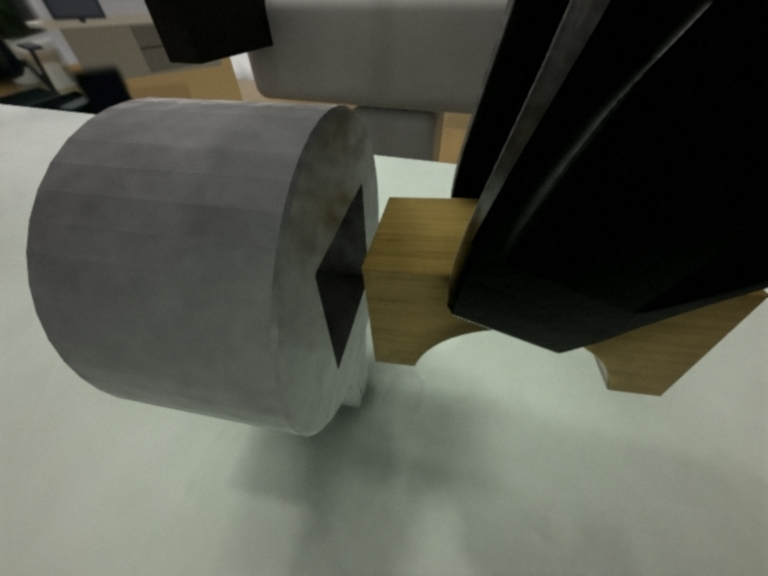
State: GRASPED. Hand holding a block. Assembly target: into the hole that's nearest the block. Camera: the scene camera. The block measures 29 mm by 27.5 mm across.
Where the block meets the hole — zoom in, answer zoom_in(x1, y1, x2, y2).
zoom_in(190, 110, 530, 450)
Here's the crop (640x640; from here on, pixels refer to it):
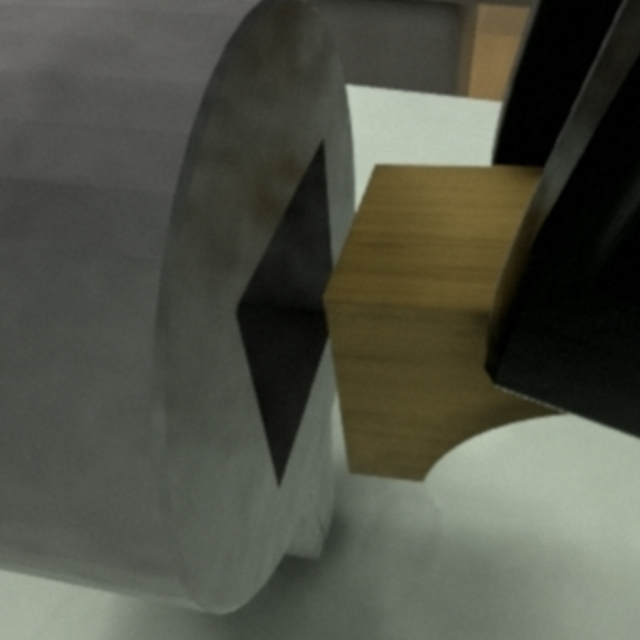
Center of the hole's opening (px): [301, 312]
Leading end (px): [361, 315]
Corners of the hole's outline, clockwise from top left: [323, 134], [336, 314], [278, 490], [234, 310]
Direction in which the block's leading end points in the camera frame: [-0.98, -0.08, 0.18]
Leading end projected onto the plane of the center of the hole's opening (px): [307, 309]

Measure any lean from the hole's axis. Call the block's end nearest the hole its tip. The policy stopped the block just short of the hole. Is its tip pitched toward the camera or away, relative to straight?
Its tip is pitched away from the camera.

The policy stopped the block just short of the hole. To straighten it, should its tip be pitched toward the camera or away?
Its tip should be pitched toward the camera.

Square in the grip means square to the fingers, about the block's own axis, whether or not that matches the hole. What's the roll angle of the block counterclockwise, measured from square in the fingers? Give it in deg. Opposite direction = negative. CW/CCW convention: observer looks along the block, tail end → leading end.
-2

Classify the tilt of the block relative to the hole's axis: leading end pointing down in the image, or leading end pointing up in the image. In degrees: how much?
Down, 3°

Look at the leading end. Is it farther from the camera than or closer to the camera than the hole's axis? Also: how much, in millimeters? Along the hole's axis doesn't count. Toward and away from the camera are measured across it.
Farther, 2.8 mm

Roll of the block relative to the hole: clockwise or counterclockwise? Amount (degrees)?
Clockwise, 4°

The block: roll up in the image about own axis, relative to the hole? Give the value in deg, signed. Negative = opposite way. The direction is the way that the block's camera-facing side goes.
4
